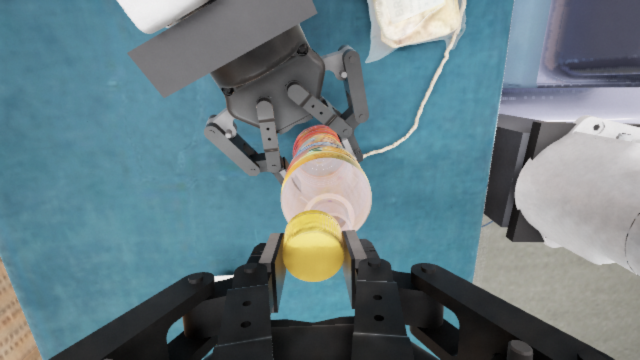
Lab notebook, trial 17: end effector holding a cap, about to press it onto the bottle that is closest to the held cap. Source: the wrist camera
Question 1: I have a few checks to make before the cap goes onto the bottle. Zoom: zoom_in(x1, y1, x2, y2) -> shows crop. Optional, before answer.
zoom_in(260, 170, 390, 300)
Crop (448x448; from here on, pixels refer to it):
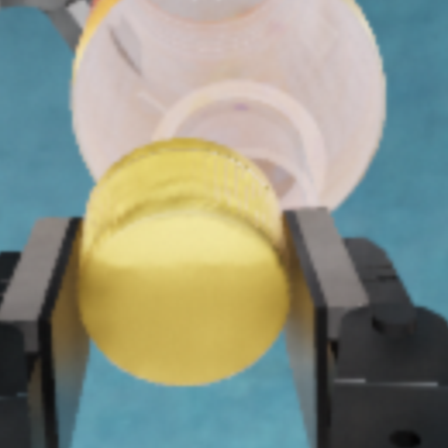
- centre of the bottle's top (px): [243, 218]
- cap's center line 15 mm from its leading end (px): [184, 280]
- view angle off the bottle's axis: 28 degrees
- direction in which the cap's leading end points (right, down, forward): [-0.04, -0.33, 0.94]
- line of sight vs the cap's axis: 30 degrees
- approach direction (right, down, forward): [-0.02, -0.31, 0.95]
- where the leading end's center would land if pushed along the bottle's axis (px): [183, 205]

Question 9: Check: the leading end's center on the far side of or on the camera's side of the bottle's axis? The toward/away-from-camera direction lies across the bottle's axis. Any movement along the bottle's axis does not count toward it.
camera's side

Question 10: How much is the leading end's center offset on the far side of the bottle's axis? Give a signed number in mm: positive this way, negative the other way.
-2.8

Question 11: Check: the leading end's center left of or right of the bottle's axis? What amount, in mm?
9.6 mm left

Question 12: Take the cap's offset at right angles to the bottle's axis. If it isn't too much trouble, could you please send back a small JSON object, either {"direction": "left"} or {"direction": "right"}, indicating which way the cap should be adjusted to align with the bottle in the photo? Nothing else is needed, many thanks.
{"direction": "right"}
